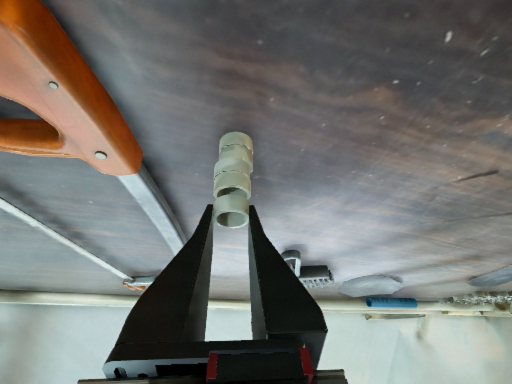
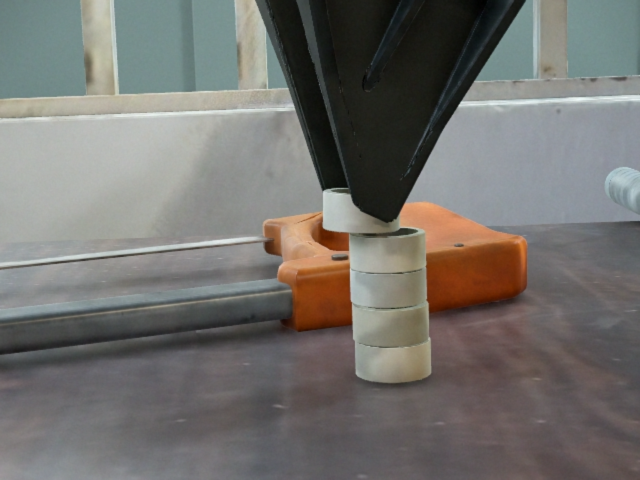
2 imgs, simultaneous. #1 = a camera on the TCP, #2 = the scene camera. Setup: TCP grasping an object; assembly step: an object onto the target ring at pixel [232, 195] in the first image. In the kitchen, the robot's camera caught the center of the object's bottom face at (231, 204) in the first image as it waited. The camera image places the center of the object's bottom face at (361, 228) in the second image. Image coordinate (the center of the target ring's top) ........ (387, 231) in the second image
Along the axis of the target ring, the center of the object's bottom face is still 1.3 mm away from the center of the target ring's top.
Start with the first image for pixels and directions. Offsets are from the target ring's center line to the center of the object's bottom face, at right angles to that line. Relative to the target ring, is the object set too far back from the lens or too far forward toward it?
Too far back from the lens, 7.6 mm.
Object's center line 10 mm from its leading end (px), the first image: (231, 219)
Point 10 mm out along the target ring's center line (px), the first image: (231, 211)
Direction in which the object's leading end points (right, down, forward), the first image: [-0.03, -0.81, 0.58]
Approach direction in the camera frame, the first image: [-0.03, -0.84, 0.54]
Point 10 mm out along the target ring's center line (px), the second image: (386, 195)
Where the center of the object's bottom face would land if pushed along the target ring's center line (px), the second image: (361, 233)
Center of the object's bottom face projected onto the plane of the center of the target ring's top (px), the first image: (231, 202)
